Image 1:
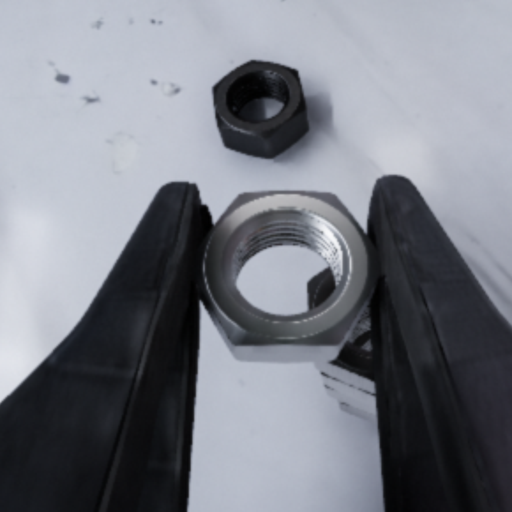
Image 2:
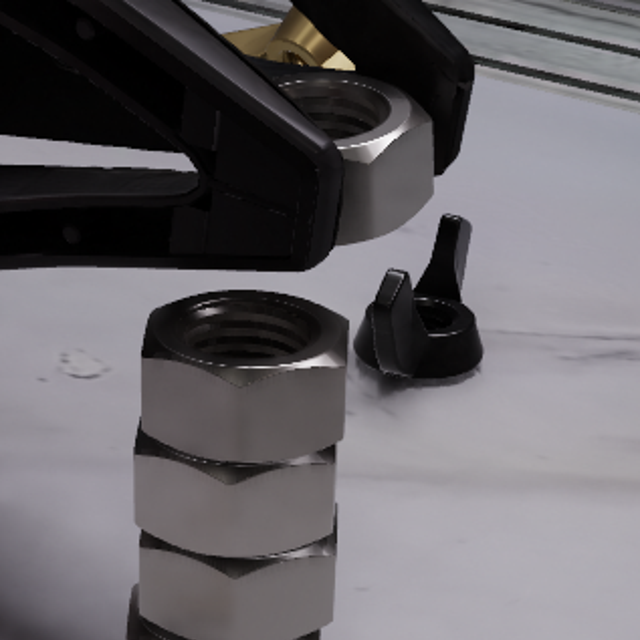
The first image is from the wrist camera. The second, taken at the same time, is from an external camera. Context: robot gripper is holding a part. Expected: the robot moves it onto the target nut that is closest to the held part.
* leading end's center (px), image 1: (285, 290)
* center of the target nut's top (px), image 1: (380, 307)
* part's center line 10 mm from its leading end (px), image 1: (286, 268)
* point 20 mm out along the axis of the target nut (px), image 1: (380, 263)
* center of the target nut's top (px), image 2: (249, 326)
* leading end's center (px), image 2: (321, 205)
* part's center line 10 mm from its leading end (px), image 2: (317, 126)
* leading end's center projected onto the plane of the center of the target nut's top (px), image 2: (317, 290)
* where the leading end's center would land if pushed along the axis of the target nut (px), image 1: (292, 312)

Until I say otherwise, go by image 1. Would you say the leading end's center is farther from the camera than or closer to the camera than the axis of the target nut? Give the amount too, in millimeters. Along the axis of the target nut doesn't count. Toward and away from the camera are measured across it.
farther, 1.8 mm

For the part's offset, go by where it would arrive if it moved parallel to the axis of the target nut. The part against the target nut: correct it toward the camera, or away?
toward the camera

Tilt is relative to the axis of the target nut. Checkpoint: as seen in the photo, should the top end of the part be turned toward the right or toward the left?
left

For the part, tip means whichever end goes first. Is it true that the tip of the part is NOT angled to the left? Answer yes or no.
no

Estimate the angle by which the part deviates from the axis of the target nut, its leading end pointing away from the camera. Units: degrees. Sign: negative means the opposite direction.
2

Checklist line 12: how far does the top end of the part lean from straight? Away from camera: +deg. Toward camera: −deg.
-2°

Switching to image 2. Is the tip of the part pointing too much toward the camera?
No

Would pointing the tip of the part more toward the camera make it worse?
No
